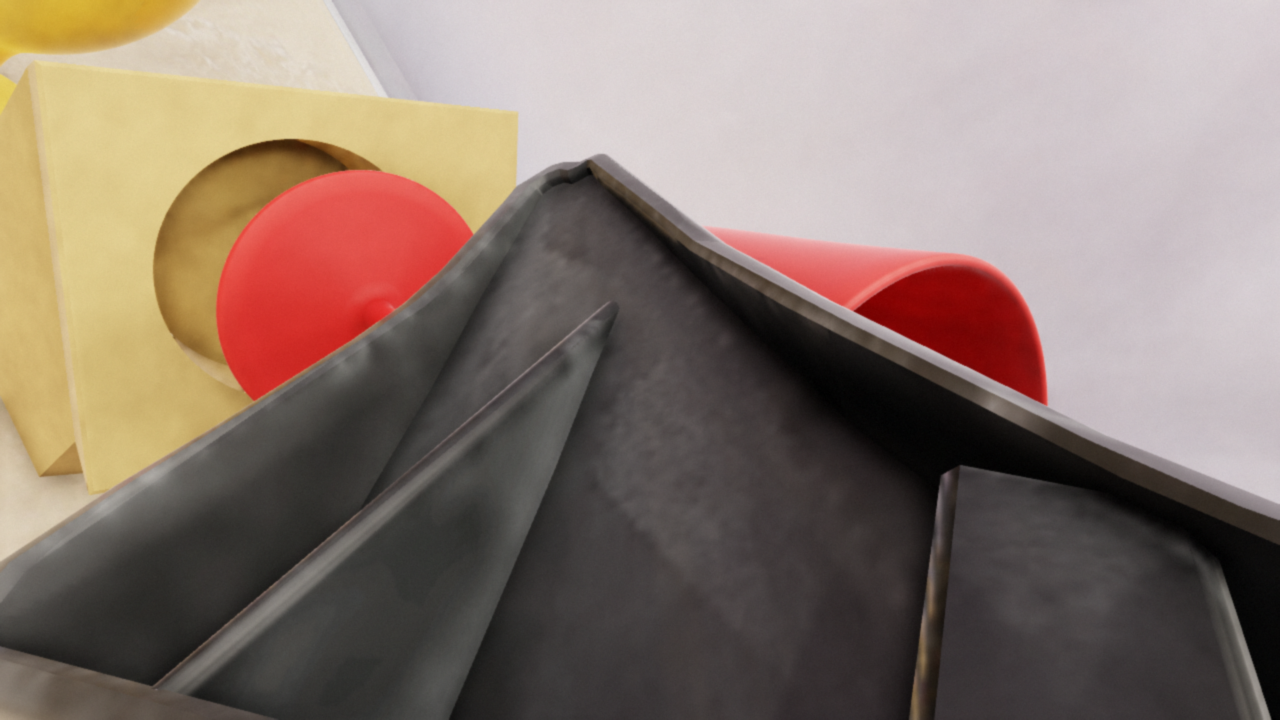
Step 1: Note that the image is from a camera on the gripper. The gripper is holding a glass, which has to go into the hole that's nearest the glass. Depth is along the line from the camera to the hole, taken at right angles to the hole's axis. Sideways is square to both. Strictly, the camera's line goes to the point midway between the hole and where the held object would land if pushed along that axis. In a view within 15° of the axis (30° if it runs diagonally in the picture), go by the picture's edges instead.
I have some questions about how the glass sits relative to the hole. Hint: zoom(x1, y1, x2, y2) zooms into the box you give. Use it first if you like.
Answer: zoom(80, 0, 740, 660)
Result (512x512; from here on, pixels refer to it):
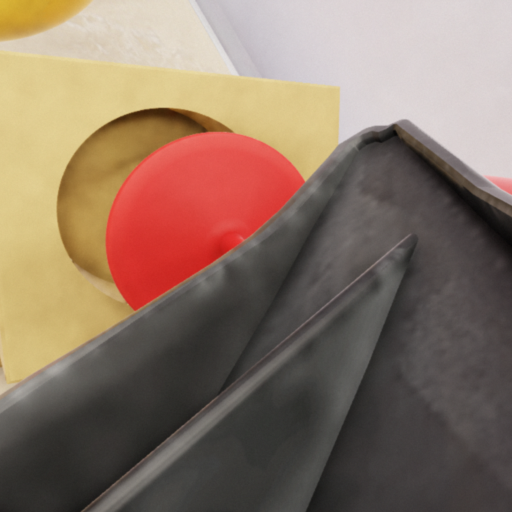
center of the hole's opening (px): x=176, y=213
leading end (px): x=221, y=239
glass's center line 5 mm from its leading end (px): x=226, y=242
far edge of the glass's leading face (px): x=299, y=282
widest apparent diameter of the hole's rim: 215 px
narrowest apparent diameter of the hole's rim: 202 px
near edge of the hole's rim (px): x=72, y=156
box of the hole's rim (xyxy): [57, 107, 272, 310]
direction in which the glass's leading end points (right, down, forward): [-0.64, -0.26, 0.72]
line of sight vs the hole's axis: 19°
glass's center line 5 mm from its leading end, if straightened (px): x=226, y=241
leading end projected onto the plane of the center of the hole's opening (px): x=198, y=226

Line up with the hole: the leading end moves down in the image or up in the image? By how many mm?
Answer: up, 0.3 mm

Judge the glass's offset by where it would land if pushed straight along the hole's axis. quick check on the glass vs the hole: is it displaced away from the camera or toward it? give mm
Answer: away from the camera, 9.8 mm

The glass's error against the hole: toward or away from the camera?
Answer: Away
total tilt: 1°
